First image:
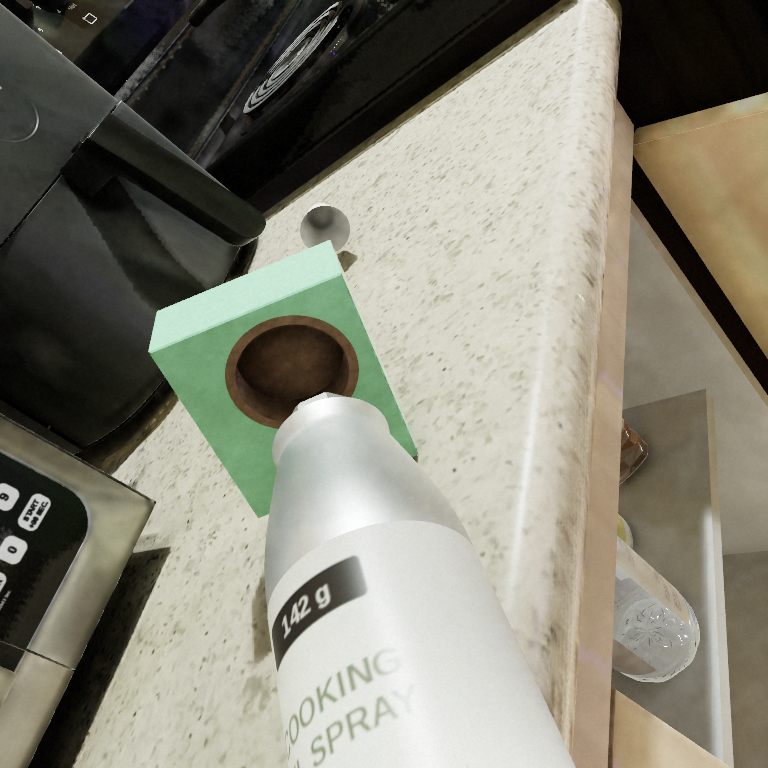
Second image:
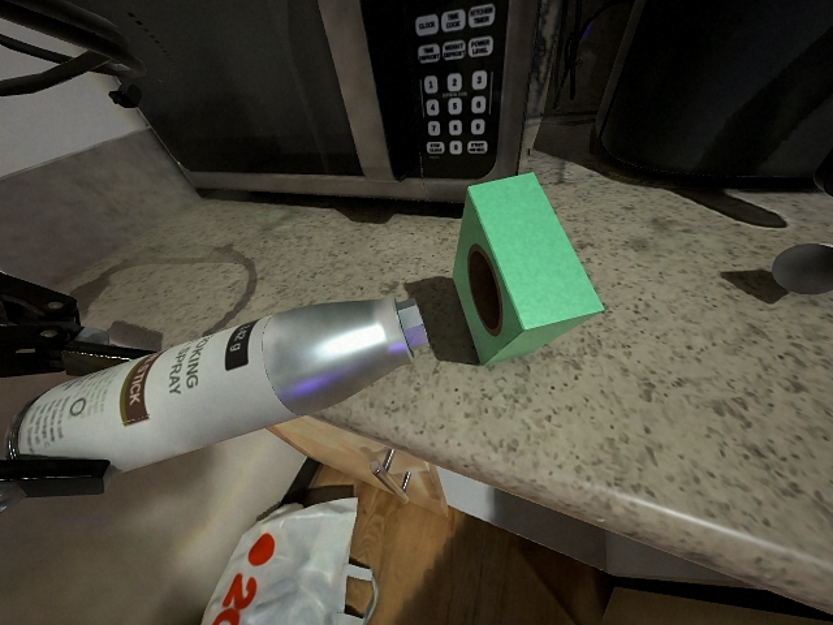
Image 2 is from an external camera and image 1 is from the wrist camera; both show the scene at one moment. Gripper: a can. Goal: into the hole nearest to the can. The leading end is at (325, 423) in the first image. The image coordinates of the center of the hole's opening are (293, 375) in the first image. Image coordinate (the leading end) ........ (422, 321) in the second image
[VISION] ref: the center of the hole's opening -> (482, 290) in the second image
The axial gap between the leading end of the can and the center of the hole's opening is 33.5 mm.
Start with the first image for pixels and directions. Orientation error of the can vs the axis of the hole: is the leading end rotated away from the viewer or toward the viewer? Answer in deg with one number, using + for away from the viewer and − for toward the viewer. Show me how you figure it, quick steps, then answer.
Leading end at (325, 423)
50 mm back along its center line: (361, 544)
If it were straight, that would be at (346, 536)
The difference has a component of 11.2 px away from the viewer
At about 2.79 px/mm, that's 11.2 / 2.79 = 4.0 mm
Its rear end leans asin(4.0 / 50) = 5° that way, so its leading end points toward the viewer
Answer: -5

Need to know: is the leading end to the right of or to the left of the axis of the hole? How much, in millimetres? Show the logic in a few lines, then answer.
Leading end at (325, 423), hole at (293, 375)
Gap along the axis ≈ 33.5 mm
Pushed straight in, it lands at (314, 369)
Its miss has a component of 22.1 px to the right
Scale that way ≈ 2.82 px/mm
Offset = 22.1 / 2.82 = 7.8 mm
Answer: right, 7.8 mm

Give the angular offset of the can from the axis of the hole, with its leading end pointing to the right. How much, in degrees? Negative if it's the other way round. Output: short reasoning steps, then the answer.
Leading end at (325, 423)
50 mm back along its center line: (361, 544)
If it were straight, that would be at (346, 536)
The difference has a component of 12.9 px to the right
At about 3.91 px/mm, that's 12.9 / 3.91 = 3.3 mm
Its rear end leans asin(3.3 / 50) = 4° that way, so its leading end points to the left
Answer: -4

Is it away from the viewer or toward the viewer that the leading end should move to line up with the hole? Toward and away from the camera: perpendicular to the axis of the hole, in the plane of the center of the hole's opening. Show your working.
The first image: leading end at (325, 423), hole at (293, 375)
The second image: leading end at (422, 321), hole at (482, 290)
Let g be the gap along the axis, d the offset away from the first image's camera, and s the offset to the right in the first image
s ≈ 7.8 mm
In the first image it looks 16.5 mm out along the axis: 0.52 g + 0.85 d - 0.03 s = 16.5
In the second image it looks 31.6 mm out along the axis: 0.96 g + 0.29 d - 0.03 s = 31.6
Solving: g = 33.4 mm, d = -0.7 mm
Answer: away

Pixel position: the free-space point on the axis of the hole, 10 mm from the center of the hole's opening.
(295, 390)

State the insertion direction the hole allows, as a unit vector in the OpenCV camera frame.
[-0.18, -0.53, 0.83]

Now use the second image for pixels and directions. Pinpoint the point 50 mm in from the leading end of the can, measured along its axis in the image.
(327, 352)

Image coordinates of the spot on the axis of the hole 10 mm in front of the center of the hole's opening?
(463, 295)

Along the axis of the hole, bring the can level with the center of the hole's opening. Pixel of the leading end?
(487, 305)

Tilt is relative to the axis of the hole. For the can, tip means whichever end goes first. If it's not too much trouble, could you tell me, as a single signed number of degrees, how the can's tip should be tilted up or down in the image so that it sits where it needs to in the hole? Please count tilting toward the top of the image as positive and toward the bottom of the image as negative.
-4°

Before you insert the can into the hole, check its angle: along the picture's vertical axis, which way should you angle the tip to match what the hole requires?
Down
